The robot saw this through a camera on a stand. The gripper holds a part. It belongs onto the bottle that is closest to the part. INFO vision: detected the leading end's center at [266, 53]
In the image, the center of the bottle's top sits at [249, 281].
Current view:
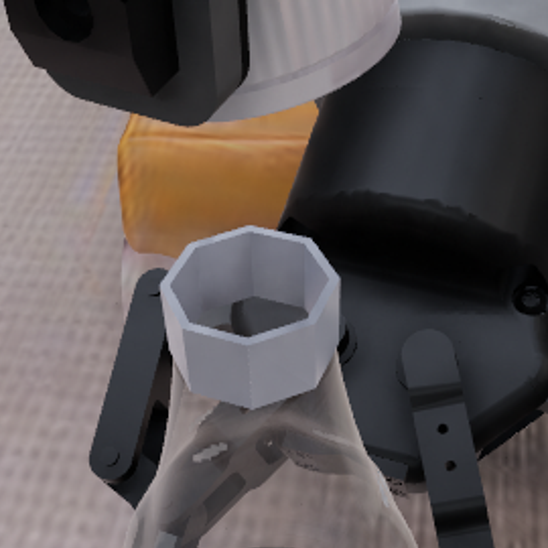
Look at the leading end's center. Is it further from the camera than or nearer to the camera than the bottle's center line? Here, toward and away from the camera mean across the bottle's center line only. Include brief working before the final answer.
Leading end at [266, 53], bottle at [249, 281]
Gap along the axis ≈ 36.7 mm
Pushed straight on, it lands at [275, 288]
Its miss has a component of 9.0 px nearer to the camera
Scale that way ≈ 4.57 px/mm
Offset = 9.0 / 4.57 = 2.0 mm
Answer: Nearer
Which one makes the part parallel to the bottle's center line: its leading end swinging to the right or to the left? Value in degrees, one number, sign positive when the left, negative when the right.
+11
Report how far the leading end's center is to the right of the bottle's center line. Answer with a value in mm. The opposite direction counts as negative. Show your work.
Leading end at [266, 53], bottle at [249, 281]
Gap along the axis ≈ 36.7 mm
Pushed straight on, it lands at [275, 288]
Its miss has a component of 25.8 px to the right
Scale that way ≈ 6.91 px/mm
Offset = 25.8 / 6.91 = 3.7 mm
Answer: +3.7
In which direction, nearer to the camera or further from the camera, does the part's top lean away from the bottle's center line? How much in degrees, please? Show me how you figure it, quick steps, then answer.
If it were straight, the part would be seen about 61° from end-on
It's seen about 67° from end-on
Its top leans 67 - 61 = 6° further from the camera, so its leading end points nearer to the camera
Answer: Further, 6°
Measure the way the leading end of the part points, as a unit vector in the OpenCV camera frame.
[0.28, 0.71, 0.65]
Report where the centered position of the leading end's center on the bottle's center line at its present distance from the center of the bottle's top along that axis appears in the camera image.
[234, 47]
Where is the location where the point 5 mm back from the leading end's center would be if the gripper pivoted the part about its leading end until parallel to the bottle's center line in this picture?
[264, 12]
